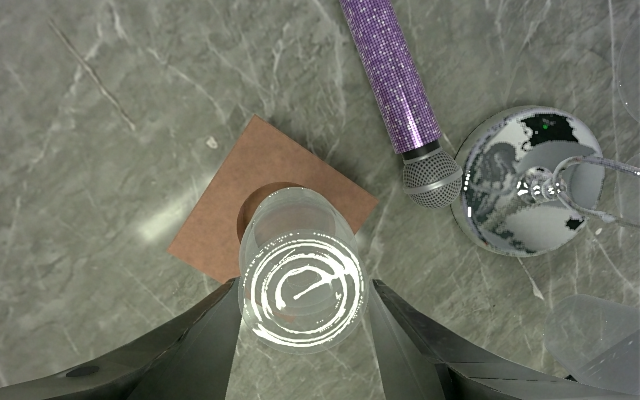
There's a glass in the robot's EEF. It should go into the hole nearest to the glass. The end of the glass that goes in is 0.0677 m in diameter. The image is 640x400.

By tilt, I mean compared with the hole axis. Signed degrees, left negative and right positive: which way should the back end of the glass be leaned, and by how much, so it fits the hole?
-2°
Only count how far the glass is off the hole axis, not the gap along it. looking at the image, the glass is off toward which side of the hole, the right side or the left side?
the right side
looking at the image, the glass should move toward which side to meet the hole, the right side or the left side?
the left side
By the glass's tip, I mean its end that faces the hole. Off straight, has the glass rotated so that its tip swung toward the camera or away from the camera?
Away from the camera
